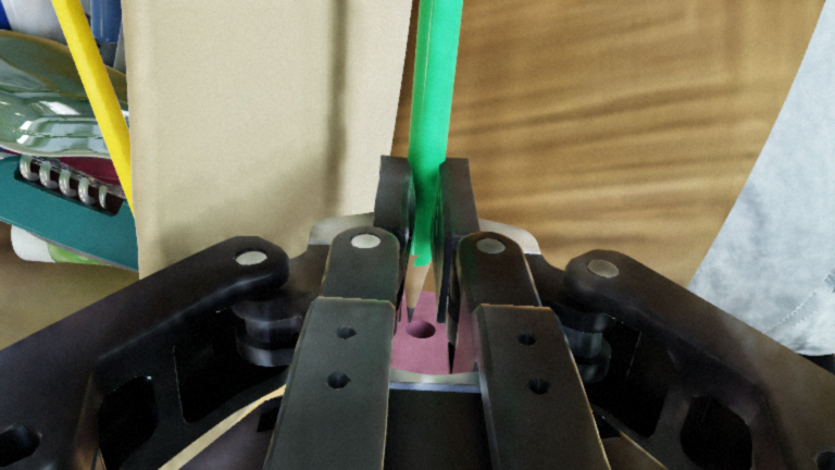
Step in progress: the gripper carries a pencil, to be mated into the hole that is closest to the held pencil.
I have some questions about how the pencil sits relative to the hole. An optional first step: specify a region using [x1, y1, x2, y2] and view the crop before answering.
[360, 230, 490, 360]
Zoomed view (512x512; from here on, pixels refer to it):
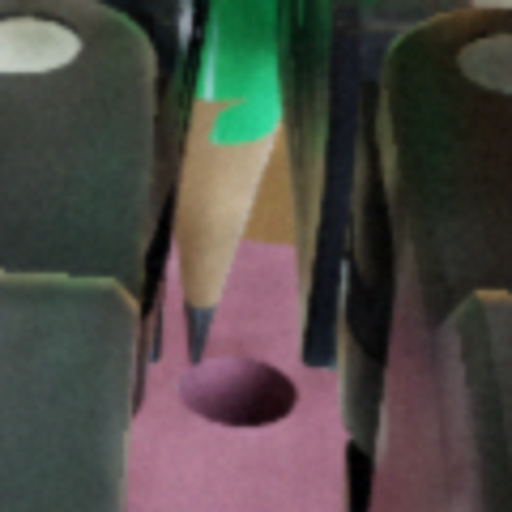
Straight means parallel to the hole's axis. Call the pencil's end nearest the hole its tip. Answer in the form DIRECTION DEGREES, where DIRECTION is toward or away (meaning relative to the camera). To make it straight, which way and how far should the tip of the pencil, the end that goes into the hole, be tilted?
toward 5.8
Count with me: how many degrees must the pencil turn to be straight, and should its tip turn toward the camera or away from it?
5.8 degrees, toward the camera.
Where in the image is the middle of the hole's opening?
[237, 391]
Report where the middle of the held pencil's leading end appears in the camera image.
[194, 363]
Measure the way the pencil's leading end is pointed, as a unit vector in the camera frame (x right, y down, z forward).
[-0.08, 0.84, 0.54]
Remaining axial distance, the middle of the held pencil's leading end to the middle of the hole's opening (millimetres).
2.0 mm
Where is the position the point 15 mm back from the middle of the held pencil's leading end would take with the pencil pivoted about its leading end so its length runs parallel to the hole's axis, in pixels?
[209, 176]
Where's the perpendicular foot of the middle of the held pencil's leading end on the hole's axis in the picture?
[239, 367]
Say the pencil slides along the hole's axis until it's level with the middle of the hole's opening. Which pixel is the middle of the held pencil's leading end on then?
[192, 387]
